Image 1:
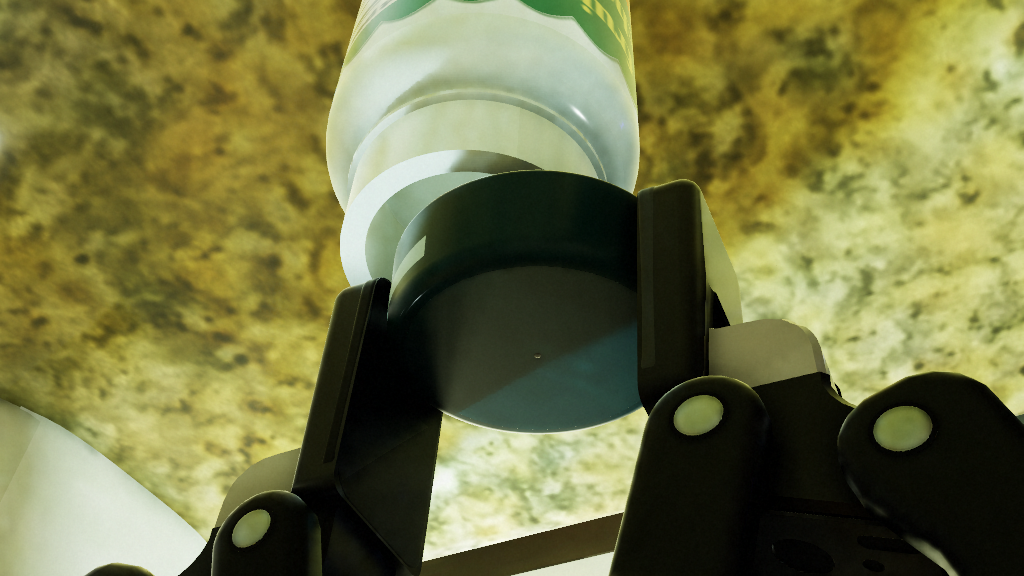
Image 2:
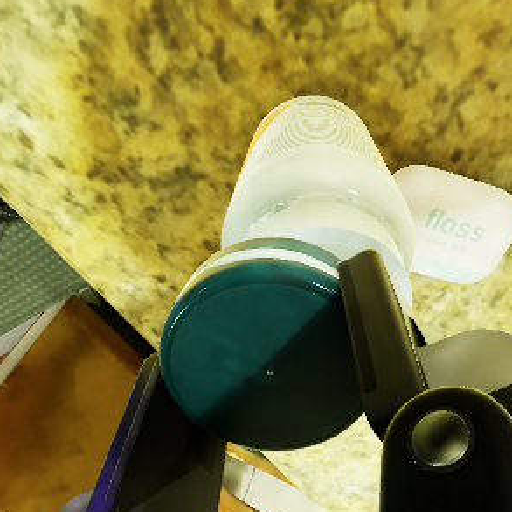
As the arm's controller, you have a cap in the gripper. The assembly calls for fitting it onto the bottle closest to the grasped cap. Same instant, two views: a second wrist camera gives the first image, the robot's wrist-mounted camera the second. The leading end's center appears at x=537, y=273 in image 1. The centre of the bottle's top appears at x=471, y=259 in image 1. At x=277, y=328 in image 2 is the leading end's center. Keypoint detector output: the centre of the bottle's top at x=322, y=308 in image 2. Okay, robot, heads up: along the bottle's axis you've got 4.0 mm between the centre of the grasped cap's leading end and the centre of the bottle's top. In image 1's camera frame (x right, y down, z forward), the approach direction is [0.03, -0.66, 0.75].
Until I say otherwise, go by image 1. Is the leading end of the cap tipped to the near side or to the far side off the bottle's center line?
Near side

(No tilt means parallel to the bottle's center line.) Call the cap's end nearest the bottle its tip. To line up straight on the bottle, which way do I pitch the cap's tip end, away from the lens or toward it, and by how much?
Away from the lens, 8°

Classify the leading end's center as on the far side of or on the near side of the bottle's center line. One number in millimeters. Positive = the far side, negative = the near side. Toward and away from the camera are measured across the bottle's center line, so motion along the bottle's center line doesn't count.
-1.5

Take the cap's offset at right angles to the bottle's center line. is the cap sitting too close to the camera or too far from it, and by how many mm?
too close to the camera, 1.5 mm

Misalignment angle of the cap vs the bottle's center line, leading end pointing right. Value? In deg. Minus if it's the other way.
-1
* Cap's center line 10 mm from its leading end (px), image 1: x=537, y=328
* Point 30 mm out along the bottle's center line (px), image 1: x=457, y=413
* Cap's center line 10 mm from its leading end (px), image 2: x=272, y=357
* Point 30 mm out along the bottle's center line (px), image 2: x=329, y=428
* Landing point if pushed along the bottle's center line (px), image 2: x=278, y=316
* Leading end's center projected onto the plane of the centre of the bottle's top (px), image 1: x=538, y=255

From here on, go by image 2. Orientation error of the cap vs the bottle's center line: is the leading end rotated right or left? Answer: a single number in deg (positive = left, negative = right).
-2

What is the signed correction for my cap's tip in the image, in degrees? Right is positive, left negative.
-2°

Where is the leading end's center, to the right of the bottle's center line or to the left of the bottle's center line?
Left
